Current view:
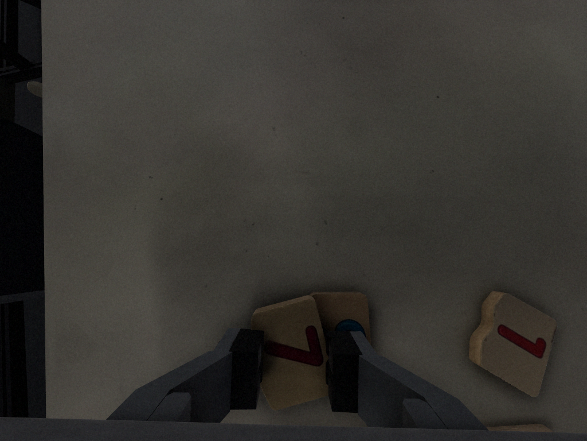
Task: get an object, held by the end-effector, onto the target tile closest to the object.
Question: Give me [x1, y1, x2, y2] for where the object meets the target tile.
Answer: [120, 161, 400, 441]
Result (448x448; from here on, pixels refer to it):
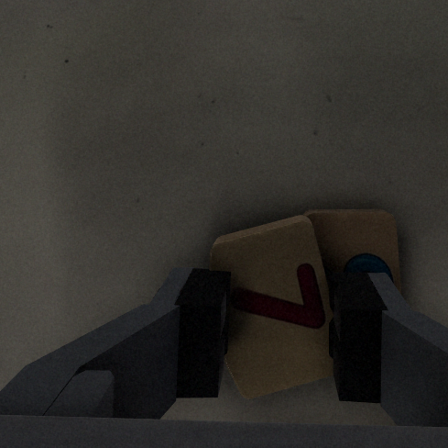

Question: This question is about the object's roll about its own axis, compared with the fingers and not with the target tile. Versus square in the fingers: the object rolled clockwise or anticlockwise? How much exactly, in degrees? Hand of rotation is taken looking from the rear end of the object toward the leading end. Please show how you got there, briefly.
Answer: Across its leading end, its midline runs from (221, 309) to (326, 280)
Square in the fingers, that would run from (219, 293) to (328, 296)
So it's rolled about 16° anticlockwise
So: 16 degrees anticlockwise

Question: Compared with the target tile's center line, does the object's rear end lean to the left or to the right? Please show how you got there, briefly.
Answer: Leading end at (273, 295)
10 mm back along its center line: (273, 318)
If it were straight, that would be at (274, 315)
The difference has a component of 1.9 px to the left
At about 4.49 px/mm, that's 1.9 / 4.49 = 0.4 mm
Its rear end leans asin(0.4 / 10) = 2° that way, so its leading end points to the right
So: Left

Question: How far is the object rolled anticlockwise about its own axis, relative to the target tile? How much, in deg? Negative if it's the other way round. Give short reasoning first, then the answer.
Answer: Across its leading end, its midline runs from (221, 309) to (326, 280)
Matched to the target tile, that would run from (219, 295) to (328, 294)
So it's rolled about 14° anticlockwise
So: 14

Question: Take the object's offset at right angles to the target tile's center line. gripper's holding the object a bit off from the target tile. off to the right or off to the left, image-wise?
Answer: to the left

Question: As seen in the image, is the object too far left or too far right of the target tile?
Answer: Too far left

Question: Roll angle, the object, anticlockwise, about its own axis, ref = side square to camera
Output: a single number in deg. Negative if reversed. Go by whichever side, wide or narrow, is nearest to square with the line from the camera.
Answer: 15

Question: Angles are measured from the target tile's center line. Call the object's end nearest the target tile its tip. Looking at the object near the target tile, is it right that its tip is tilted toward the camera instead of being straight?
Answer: Yes
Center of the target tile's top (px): (350, 280)
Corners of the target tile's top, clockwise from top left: (298, 212), (396, 211), (407, 354), (301, 357)
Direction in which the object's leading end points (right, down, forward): [0.00, 0.12, 0.99]
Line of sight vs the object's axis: 27 degrees
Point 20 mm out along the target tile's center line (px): (375, 319)
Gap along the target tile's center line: 4.2 mm
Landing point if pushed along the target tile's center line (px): (273, 288)
